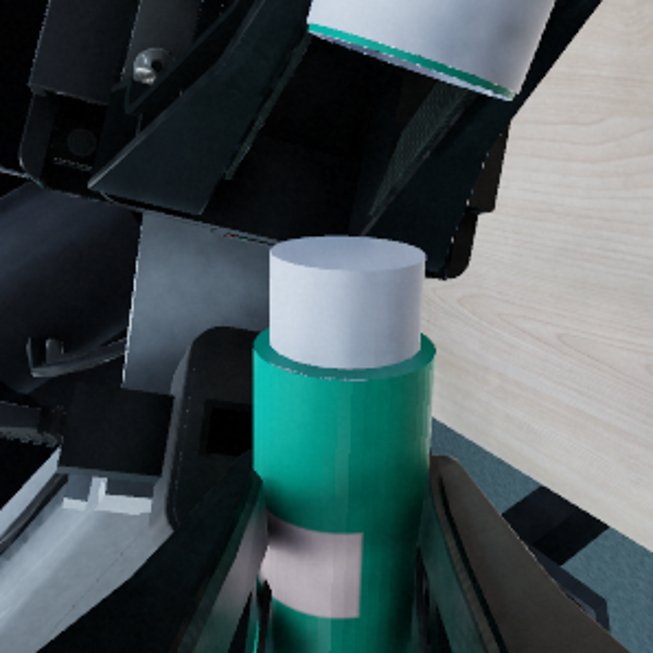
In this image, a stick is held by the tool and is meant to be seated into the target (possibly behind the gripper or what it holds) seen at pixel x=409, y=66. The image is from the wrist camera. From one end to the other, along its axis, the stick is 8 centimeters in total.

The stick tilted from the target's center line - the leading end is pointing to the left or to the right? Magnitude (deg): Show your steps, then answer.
Leading end at (348, 251)
50 mm back along its center line: (336, 587)
If it were straight, that would be at (241, 563)
The difference has a component of 97.6 px to the right
At about 6.85 px/mm, that's 97.6 / 6.85 = 14.2 mm
Its tail end leans asin(14.2 / 50) = 16° that way, so its leading end points to the left
Final answer: left, 16 deg
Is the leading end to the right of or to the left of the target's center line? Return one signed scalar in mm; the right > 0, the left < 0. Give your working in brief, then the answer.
Leading end at (348, 251), target at (409, 66)
Gap along the axis ≈ 23.9 mm
Pushed straight in, it lands at (411, 68)
Its miss has a component of 2.0 px to the right
Scale that way ≈ 8.62 px/mm
Offset = 2.0 / 8.62 = 0.2 mm
Final answer: 0.2
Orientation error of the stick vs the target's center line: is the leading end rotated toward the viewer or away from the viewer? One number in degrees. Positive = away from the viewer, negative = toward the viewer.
1
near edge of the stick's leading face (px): (341, 270)
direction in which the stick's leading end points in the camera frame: [0.03, -0.97, -0.23]
